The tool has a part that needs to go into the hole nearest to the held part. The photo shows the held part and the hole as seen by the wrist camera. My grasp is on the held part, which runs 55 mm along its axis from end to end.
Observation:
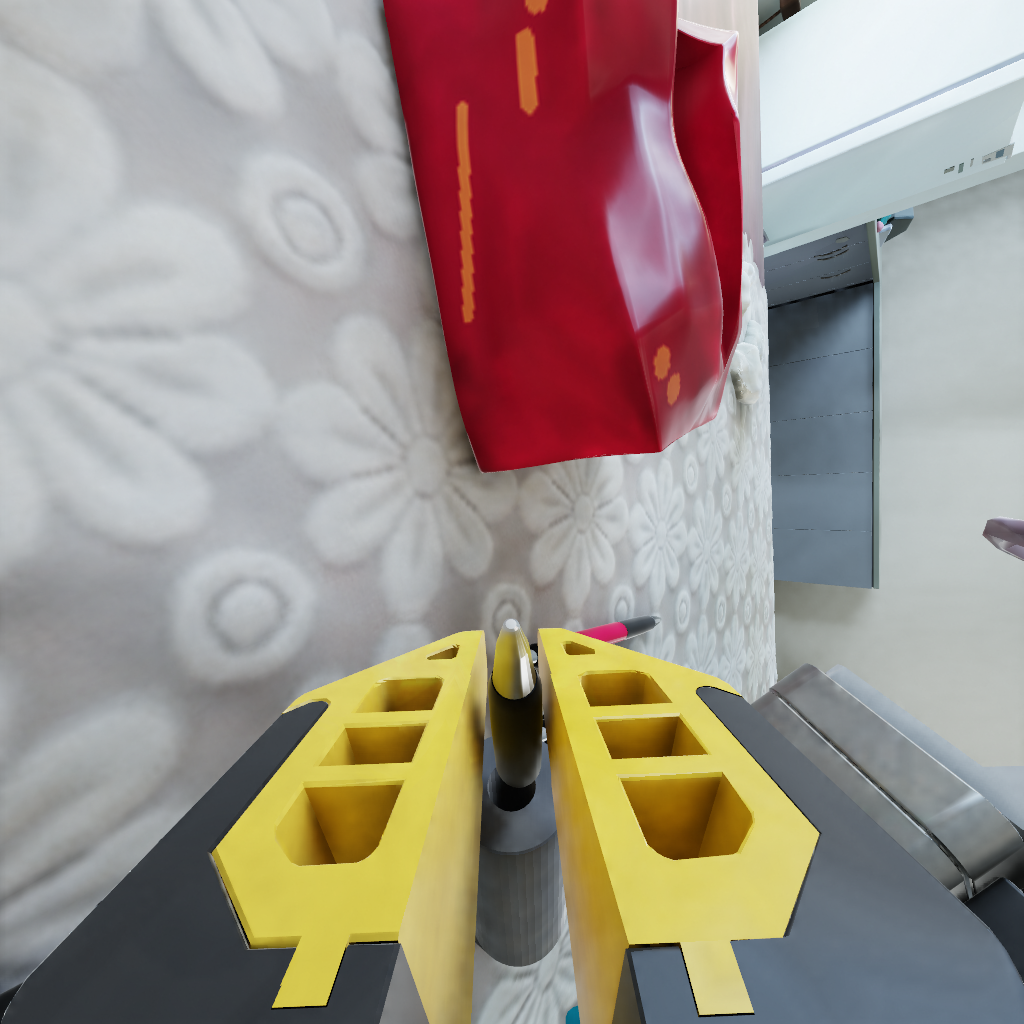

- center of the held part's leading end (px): (517, 761)
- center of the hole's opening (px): (510, 785)
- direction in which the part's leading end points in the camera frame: [0.03, 0.73, 0.68]
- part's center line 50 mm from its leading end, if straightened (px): (509, 581)
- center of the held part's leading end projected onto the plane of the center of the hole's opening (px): (519, 786)

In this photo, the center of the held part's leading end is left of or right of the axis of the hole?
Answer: right

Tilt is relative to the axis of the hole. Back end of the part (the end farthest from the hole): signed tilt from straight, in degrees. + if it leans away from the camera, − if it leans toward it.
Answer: -16°
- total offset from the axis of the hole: 1.9 mm
